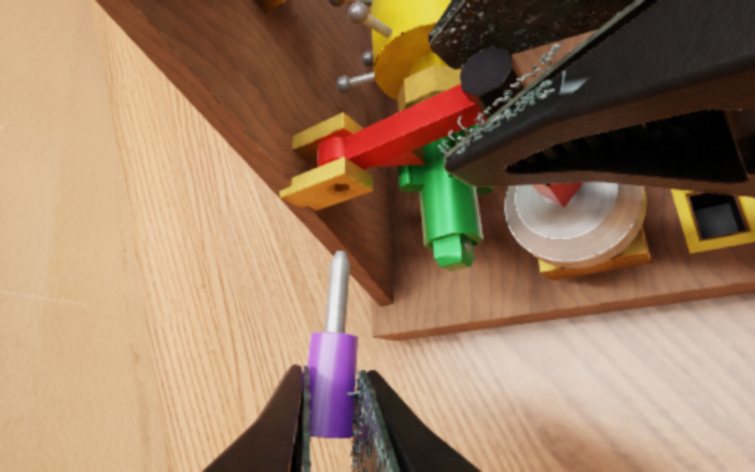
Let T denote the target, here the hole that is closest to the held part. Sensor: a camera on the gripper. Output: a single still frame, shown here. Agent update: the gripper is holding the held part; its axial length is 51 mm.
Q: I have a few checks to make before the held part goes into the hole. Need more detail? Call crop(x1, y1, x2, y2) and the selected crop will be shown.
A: crop(210, 100, 470, 360)
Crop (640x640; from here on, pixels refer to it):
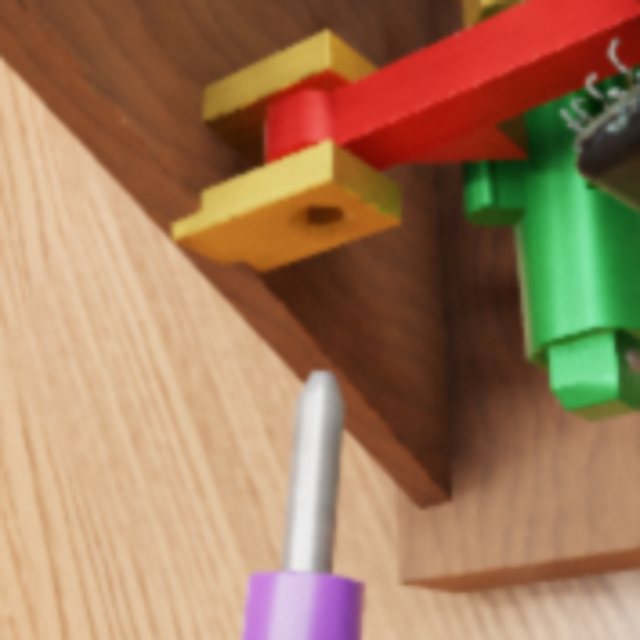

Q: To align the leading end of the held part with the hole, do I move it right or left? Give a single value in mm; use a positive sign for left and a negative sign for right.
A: -0.1

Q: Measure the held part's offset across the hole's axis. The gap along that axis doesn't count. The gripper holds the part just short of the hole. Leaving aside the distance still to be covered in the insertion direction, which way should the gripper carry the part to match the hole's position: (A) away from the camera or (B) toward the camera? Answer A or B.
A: A

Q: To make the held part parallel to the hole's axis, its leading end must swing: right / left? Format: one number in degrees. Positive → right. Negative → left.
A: -6

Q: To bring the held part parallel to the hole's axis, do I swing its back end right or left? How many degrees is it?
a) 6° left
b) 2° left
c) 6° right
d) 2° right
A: c

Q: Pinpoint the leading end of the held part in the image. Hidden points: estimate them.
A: [323, 373]

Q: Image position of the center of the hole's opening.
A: [320, 220]

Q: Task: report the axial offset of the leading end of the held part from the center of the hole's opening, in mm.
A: 23.7 mm

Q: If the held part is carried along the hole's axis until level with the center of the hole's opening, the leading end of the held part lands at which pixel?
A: [319, 200]

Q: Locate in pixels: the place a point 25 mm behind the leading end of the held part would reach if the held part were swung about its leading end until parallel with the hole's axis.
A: [327, 580]

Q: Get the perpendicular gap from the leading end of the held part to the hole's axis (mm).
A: 5.7 mm
